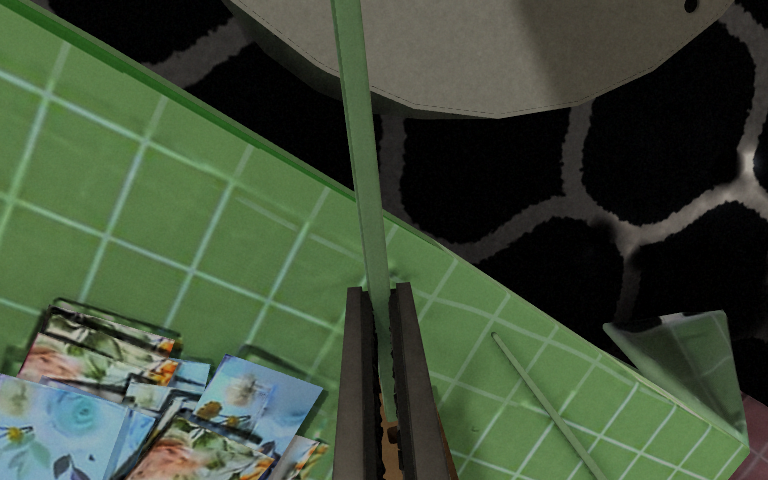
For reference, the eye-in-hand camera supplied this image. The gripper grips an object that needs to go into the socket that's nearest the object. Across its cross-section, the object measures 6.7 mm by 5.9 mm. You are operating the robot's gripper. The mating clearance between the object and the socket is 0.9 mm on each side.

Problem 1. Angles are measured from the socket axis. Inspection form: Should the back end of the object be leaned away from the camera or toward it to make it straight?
The back end should be leaned 2° toward the camera.
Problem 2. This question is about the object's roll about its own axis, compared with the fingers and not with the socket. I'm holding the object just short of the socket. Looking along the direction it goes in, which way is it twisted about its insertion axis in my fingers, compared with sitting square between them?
Counterclockwise
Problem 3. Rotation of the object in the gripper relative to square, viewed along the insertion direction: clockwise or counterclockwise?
Counterclockwise
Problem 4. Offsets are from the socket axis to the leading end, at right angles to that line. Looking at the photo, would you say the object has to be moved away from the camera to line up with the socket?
Yes
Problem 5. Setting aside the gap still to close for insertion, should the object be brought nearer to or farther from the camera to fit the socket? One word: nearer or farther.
farther
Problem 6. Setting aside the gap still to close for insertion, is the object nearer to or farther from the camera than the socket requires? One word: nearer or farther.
nearer
